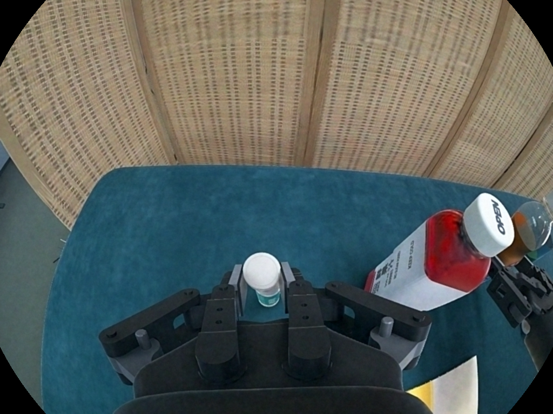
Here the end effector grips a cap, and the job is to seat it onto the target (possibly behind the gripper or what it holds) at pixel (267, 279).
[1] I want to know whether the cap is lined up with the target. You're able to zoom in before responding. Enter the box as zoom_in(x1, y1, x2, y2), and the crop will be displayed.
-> zoom_in(220, 240, 320, 340)
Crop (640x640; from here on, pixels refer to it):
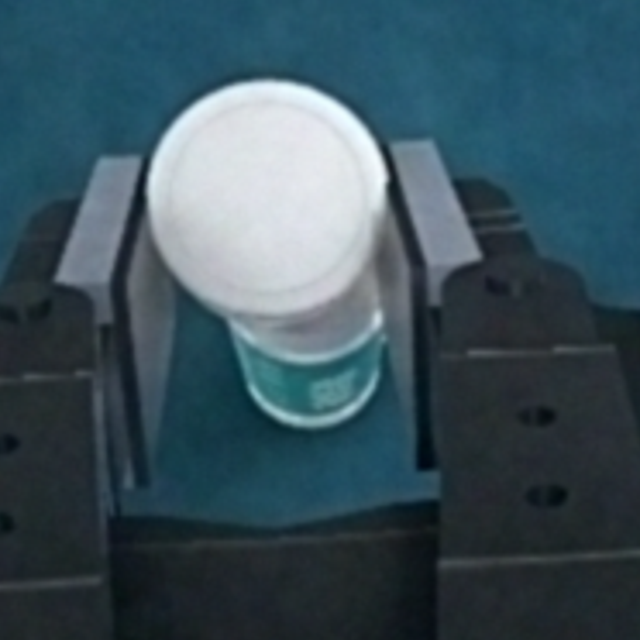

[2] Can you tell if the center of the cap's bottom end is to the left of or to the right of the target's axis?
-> Left

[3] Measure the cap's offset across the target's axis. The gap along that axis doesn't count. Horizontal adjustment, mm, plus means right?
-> 4.0 mm

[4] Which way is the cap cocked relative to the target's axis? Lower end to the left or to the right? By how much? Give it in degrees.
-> Left, 1.1 degrees

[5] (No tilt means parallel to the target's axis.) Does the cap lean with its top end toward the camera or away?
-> toward

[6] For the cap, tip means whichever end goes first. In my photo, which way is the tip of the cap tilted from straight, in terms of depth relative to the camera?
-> Away from the camera

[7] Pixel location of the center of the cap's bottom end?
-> (269, 225)

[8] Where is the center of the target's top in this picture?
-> (304, 252)

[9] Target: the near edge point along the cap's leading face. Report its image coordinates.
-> (280, 327)

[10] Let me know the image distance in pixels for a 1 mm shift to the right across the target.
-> 7.7

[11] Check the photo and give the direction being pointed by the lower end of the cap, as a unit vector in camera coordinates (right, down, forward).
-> [-0.06, 0.42, 0.91]

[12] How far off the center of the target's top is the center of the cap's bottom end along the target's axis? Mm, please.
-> 12.9 mm

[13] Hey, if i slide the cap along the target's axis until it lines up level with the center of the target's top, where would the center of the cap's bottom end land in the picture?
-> (273, 253)
